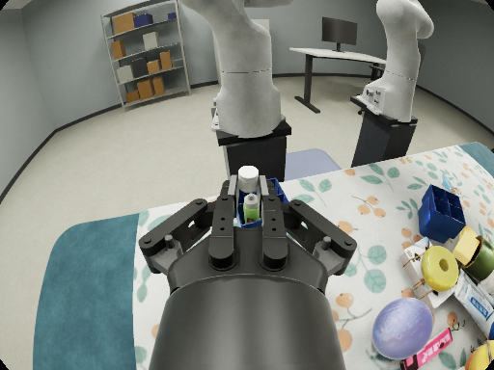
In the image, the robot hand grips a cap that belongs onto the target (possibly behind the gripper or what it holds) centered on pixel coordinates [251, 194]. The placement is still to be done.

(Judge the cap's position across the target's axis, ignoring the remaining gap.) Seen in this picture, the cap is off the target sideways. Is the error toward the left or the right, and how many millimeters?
Toward the left, 2.2 mm
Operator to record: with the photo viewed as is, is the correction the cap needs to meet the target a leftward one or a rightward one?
Rightward
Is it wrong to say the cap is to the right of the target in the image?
Yes
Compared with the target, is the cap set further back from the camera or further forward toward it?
Further forward
